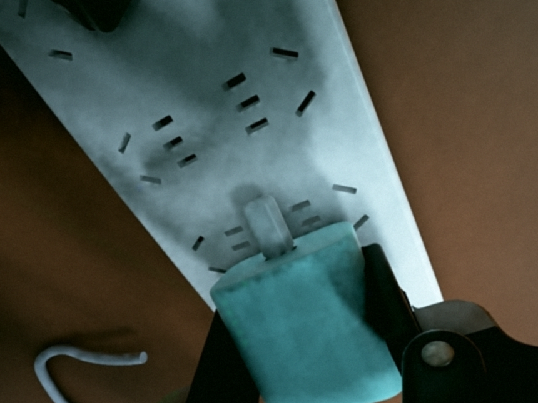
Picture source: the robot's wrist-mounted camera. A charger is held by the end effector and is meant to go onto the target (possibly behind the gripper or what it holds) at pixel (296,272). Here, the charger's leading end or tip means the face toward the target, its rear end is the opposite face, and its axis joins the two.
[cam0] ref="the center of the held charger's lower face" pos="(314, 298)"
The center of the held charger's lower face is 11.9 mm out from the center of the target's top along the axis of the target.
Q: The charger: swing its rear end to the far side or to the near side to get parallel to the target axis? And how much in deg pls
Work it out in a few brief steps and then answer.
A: Leading end at (314, 298)
20 mm back along its center line: (309, 327)
If it were straight, that would be at (310, 347)
The difference has a component of 16.3 px to the near side
At about 2.31 px/mm, that's 16.3 / 2.31 = 7.1 mm
Its rear end leans asin(7.1 / 20) = 21° that way, so its leading end points to the far side
=> 21° to the far side
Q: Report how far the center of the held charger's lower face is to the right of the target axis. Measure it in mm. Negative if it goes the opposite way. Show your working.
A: Leading end at (314, 298), target at (296, 272)
Gap along the axis ≈ 11.9 mm
Pushed straight on, it lands at (316, 274)
Its miss has a component of 20.2 px right
Scale that way ≈ 2.75 px/mm
Offset = 20.2 / 2.75 = 7.3 mm
=> 7.3
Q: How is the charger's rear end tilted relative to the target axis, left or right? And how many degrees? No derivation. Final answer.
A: 3° left
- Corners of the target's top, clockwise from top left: (109, 190), (354, 63), (457, 342), (267, 378)
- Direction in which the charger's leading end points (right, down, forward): [0.16, -0.22, 0.96]
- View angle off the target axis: 41°
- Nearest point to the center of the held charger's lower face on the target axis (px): (292, 295)
